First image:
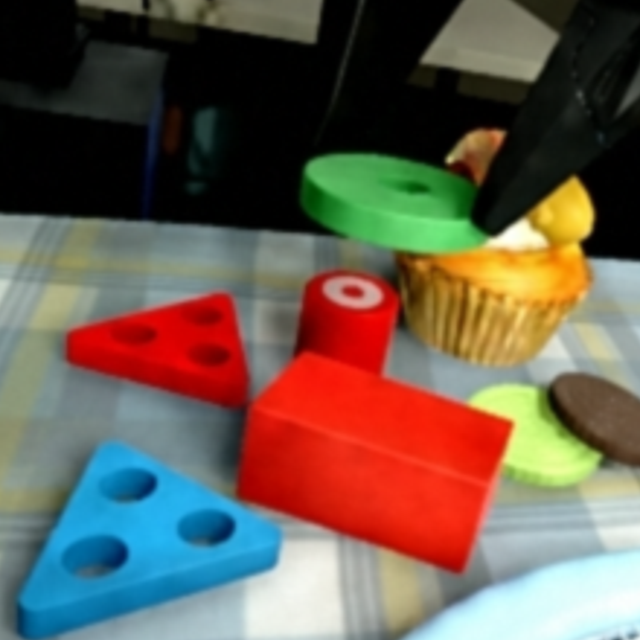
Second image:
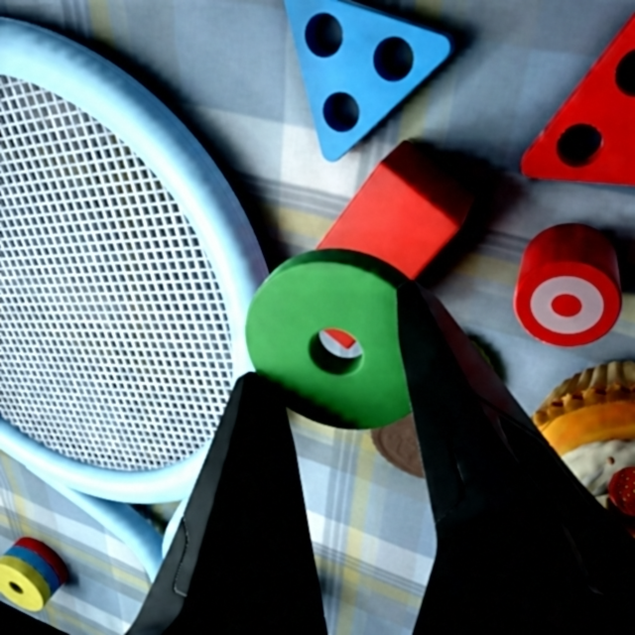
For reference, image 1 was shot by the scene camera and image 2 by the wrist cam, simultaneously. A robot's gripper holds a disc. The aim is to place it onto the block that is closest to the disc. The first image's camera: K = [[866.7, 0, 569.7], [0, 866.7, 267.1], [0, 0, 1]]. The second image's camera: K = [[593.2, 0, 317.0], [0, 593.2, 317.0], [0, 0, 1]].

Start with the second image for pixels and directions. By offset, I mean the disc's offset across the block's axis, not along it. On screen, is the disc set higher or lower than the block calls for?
higher
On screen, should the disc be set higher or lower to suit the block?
lower
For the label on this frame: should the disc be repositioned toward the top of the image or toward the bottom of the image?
Bottom
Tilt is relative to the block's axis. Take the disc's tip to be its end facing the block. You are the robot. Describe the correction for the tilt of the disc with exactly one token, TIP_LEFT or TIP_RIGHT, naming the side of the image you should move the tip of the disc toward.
TIP_RIGHT
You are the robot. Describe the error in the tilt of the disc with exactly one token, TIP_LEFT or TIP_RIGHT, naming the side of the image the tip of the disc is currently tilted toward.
TIP_LEFT
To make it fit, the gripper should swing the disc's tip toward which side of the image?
Right
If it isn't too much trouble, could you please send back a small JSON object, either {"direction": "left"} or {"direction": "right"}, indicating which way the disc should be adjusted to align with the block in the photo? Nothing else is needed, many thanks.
{"direction": "left"}
